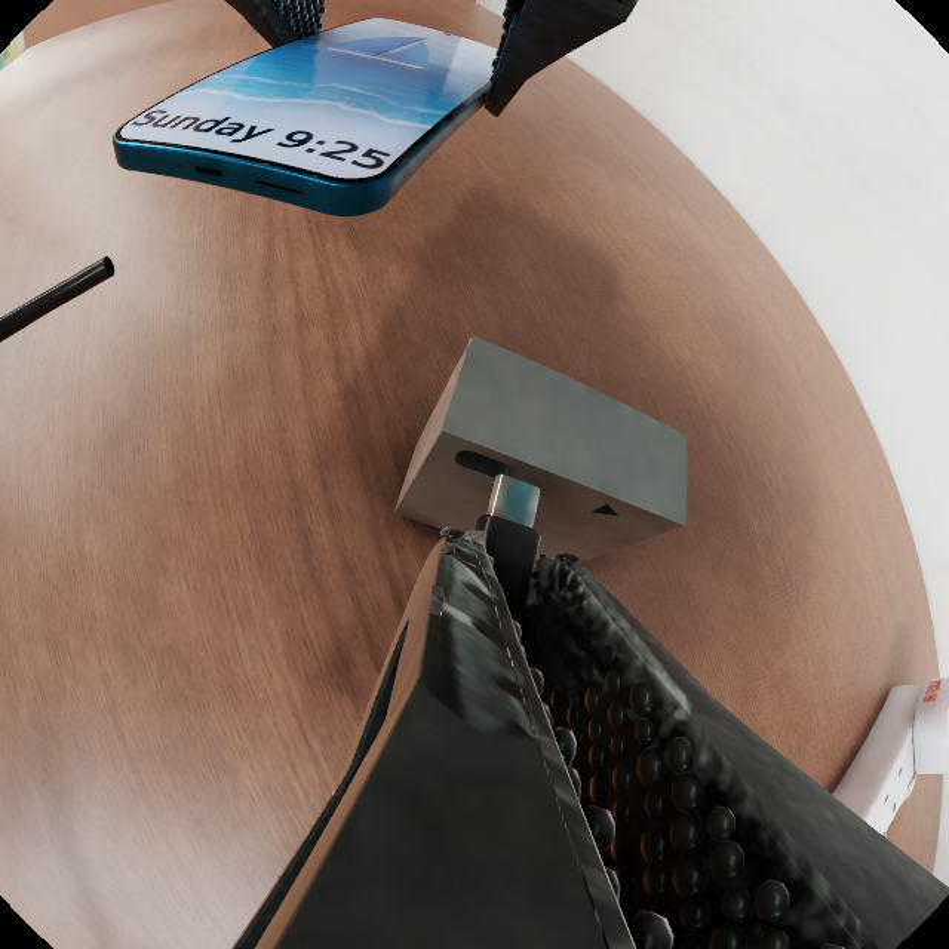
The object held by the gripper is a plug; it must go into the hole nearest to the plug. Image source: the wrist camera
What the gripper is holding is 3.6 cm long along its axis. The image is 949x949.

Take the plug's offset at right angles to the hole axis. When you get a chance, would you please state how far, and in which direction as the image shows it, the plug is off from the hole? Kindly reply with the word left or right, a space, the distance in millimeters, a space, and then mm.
right 6.3 mm
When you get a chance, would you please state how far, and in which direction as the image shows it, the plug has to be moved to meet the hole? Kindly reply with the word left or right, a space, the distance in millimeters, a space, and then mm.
left 6.3 mm
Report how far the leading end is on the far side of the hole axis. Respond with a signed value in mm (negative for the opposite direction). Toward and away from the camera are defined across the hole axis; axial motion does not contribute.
-3.4
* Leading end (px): (518, 482)
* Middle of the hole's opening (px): (486, 465)
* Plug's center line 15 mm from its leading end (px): (499, 565)
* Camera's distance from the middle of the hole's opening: 8.0 cm
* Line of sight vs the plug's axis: 67°
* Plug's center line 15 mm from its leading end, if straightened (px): (500, 565)
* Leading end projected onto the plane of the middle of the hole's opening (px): (522, 465)
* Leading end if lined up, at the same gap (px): (481, 482)
